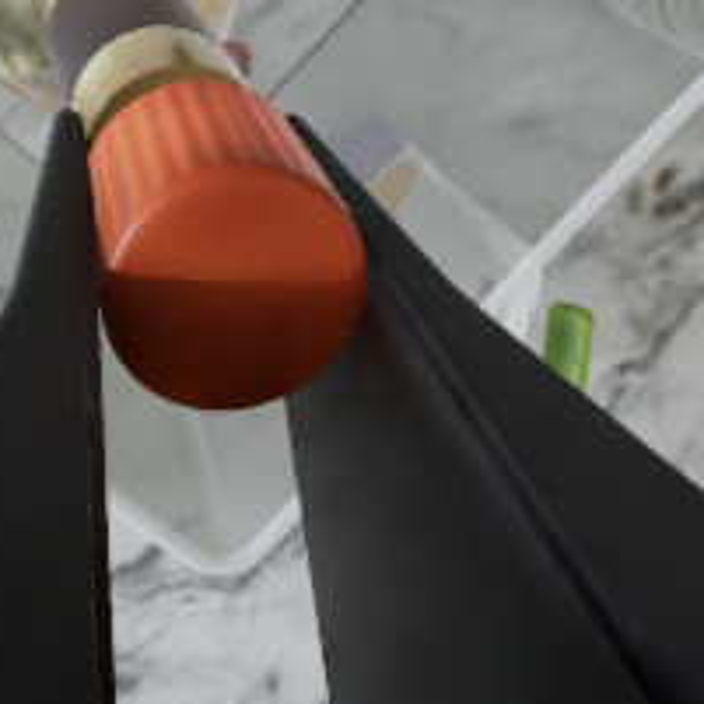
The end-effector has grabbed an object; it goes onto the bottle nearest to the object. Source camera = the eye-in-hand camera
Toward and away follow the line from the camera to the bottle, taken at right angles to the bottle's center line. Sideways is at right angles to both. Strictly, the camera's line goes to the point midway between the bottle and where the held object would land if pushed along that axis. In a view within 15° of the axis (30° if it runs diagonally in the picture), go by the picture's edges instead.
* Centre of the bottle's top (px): [180, 156]
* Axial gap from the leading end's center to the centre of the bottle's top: 3.7 mm
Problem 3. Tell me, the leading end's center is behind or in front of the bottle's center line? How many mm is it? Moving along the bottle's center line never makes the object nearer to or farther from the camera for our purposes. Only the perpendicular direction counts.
Behind, 2.2 mm
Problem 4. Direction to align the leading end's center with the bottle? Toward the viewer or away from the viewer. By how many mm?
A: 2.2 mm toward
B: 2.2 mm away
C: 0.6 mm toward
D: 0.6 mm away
A
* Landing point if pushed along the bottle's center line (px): [188, 173]
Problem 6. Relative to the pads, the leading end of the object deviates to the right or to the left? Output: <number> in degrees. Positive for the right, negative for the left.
-1
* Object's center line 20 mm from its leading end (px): [235, 283]
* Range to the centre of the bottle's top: 11.7 cm
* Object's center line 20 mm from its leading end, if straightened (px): [238, 284]
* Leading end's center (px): [194, 187]
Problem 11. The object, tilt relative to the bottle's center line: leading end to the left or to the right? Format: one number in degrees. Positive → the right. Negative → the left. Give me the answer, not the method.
1
